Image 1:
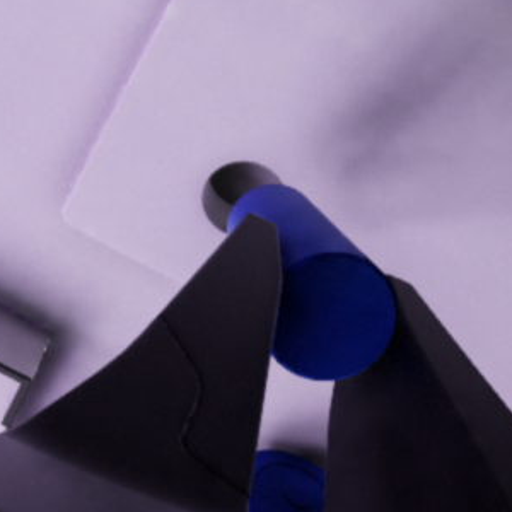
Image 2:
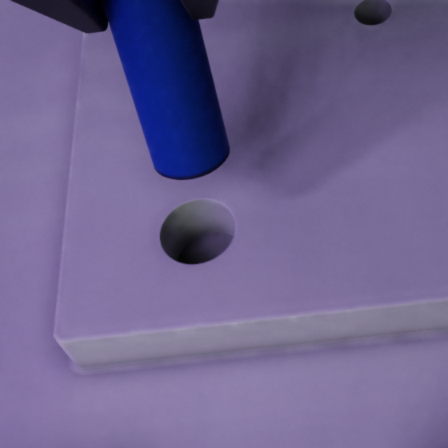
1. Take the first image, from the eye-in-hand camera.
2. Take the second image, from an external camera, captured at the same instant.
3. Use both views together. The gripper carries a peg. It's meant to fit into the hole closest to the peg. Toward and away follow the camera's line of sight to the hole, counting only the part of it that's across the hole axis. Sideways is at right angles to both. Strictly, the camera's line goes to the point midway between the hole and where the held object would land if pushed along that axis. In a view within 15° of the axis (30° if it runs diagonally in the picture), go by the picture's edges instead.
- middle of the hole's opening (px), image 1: [244, 200]
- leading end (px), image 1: [272, 228]
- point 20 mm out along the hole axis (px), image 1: [240, 248]
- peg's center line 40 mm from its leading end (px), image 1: [316, 296]
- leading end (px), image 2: [192, 157]
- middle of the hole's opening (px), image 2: [197, 230]
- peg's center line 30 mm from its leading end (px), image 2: [155, 28]
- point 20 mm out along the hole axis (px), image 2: [174, 177]
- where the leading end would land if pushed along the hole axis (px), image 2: [212, 207]
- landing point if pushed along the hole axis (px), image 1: [273, 185]
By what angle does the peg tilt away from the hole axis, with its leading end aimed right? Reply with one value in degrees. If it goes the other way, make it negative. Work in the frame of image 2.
-5
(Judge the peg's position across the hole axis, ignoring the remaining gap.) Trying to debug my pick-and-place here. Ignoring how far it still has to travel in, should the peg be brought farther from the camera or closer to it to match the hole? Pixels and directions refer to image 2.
Closer
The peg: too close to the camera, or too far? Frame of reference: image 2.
Too far
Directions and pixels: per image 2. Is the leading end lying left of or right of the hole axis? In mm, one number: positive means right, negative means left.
+4.9
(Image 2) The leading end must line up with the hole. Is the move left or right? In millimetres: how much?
left, 4.9 mm
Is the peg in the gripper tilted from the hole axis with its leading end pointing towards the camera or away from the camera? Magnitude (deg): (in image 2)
towards, 15°
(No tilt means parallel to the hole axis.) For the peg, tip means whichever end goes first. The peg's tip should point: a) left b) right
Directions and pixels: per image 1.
b
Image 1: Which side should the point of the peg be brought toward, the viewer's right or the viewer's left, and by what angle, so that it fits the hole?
The viewer's right, 7°
